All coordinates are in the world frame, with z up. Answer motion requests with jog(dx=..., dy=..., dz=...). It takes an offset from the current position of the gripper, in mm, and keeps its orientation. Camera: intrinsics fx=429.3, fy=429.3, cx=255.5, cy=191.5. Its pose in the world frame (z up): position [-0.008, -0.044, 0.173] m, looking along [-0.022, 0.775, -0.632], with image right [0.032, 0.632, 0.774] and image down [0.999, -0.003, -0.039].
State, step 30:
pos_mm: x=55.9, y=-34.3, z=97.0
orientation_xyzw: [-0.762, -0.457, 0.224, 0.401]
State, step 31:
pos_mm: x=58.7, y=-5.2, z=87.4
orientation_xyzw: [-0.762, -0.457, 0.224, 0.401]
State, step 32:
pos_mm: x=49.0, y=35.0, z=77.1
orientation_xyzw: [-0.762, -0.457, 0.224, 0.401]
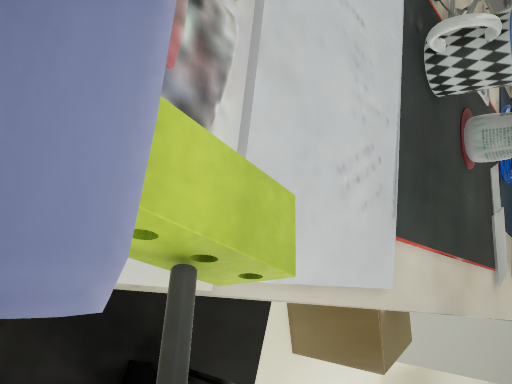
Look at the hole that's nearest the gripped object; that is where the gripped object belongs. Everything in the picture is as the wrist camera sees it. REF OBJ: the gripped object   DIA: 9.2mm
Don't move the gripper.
jog(dx=0.0, dy=0.0, dz=0.0)
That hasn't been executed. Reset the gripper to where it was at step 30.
jog(dx=6.9, dy=-69.3, dz=19.9)
